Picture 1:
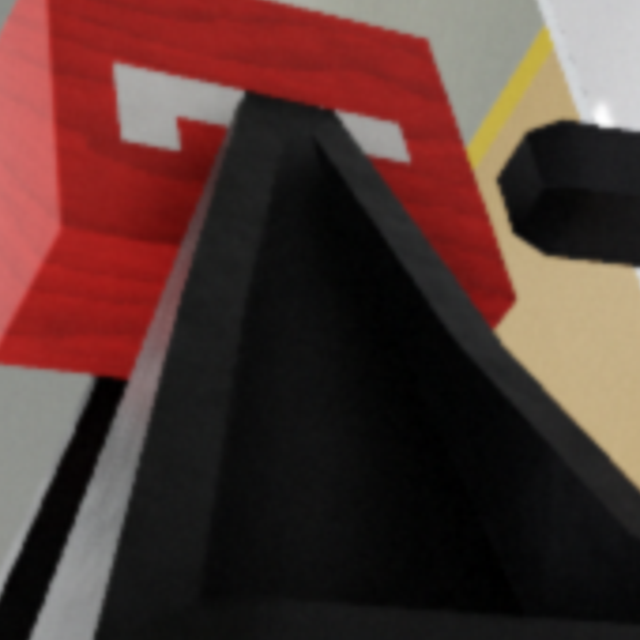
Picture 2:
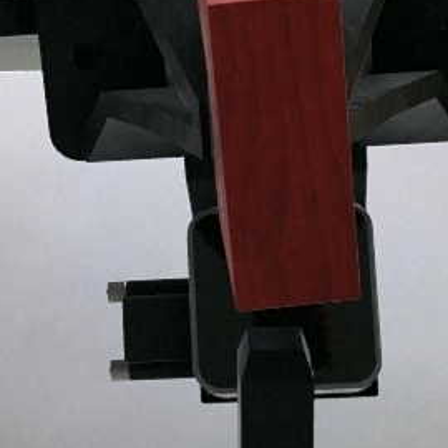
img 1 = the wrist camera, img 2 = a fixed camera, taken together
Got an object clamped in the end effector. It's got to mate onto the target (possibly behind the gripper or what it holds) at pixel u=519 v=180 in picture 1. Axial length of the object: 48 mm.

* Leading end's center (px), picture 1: [430, 214]
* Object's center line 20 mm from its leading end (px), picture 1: [272, 184]
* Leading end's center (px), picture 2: [285, 257]
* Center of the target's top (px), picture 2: [274, 338]
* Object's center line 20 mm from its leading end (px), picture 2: [275, 142]
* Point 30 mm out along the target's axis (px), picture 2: [274, 165]
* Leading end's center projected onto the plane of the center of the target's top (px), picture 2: [284, 324]
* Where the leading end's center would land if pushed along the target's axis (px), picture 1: [522, 225]

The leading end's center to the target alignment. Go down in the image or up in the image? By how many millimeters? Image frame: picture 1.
5.2 mm up

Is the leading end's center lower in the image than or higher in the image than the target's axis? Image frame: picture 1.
Lower

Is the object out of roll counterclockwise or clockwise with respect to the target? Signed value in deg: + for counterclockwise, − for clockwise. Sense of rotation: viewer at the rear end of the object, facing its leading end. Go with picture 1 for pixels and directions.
7

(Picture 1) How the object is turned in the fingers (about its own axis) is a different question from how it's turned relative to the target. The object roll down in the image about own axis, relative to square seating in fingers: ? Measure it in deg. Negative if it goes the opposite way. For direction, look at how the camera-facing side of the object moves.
-5

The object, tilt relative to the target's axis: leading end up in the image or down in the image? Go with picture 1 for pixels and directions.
Down

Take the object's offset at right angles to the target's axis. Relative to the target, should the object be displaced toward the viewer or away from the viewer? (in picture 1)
Away from the viewer

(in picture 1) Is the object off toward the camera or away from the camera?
toward the camera

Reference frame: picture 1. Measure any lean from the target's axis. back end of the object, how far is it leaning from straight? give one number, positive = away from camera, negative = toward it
-4°

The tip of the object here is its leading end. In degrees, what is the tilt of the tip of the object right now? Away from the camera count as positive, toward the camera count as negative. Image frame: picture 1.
+4°

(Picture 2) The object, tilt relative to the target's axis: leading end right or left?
Right

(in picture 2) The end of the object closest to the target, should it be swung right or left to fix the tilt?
It should be swung left.

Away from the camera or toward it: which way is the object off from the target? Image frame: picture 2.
away

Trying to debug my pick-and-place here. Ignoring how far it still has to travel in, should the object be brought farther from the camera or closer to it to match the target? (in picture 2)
Closer
